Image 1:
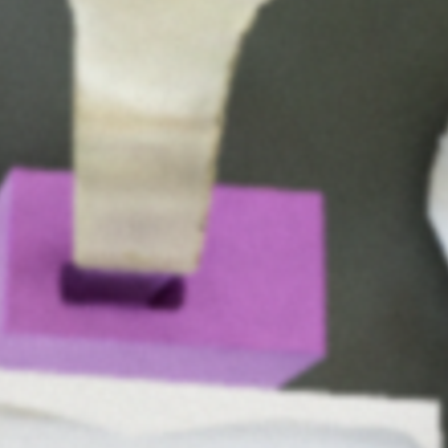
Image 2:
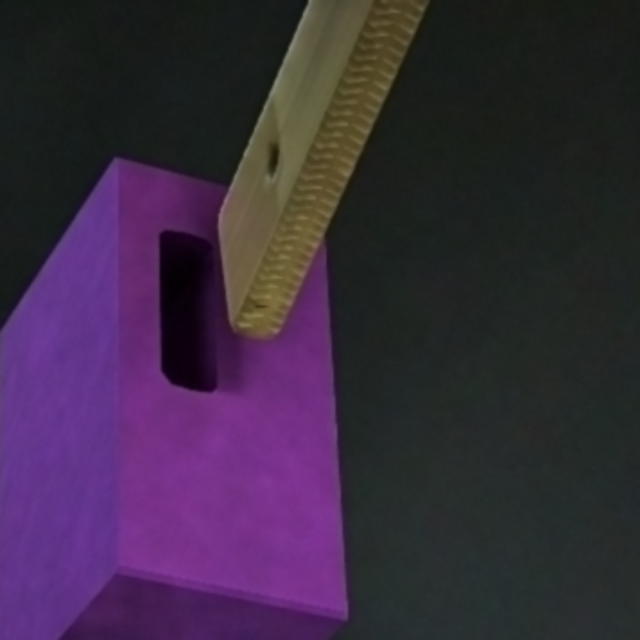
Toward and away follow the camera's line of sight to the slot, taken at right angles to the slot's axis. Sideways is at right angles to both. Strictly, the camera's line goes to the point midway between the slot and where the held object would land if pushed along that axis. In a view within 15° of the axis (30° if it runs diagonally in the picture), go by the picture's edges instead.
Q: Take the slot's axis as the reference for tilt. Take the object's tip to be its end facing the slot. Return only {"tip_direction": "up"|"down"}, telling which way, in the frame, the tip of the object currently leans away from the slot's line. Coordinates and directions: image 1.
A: {"tip_direction": "up"}
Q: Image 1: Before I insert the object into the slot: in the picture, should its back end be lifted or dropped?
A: Lifted
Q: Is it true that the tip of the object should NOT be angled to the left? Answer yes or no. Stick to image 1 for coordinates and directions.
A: no
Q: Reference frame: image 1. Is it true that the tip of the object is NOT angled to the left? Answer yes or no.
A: yes
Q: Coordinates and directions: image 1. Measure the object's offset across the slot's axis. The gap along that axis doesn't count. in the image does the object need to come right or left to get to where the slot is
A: left
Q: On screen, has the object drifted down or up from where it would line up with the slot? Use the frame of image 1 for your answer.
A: Up
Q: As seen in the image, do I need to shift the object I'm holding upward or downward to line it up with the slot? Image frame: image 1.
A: downward
